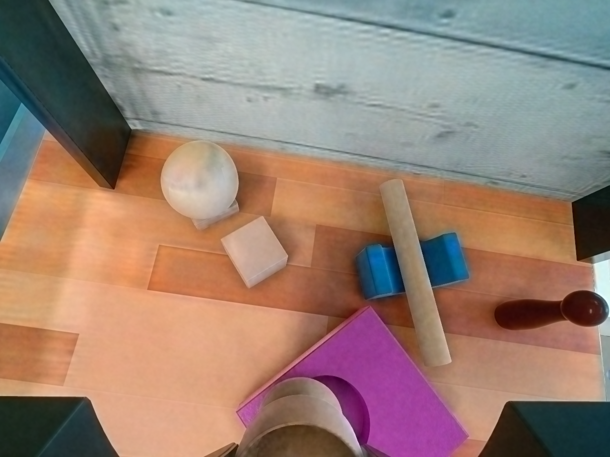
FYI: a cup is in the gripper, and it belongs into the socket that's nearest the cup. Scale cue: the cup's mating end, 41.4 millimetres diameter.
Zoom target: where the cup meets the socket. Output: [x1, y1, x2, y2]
[180, 217, 420, 457]
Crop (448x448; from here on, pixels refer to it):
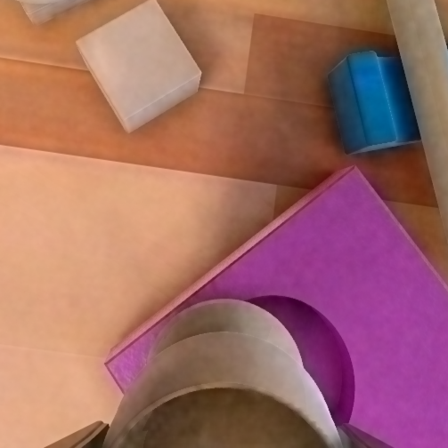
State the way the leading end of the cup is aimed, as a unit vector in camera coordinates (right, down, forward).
[-0.01, 0.08, 1.00]
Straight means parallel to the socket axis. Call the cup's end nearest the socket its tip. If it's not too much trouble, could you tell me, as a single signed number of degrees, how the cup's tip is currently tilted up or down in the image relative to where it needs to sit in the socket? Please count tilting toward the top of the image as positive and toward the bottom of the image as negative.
+12°
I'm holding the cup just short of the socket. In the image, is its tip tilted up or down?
Up
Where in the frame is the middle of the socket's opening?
(273, 384)
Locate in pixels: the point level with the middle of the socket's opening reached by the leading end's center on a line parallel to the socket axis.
(220, 367)
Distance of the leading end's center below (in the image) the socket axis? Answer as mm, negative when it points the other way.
-4.6
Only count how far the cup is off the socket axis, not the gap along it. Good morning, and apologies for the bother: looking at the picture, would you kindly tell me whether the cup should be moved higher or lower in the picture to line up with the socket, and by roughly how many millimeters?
Lower, by 4.6 mm
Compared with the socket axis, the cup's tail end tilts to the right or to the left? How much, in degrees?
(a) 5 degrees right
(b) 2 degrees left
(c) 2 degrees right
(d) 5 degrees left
d
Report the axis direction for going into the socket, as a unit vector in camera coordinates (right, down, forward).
[-0.09, 0.29, 0.95]
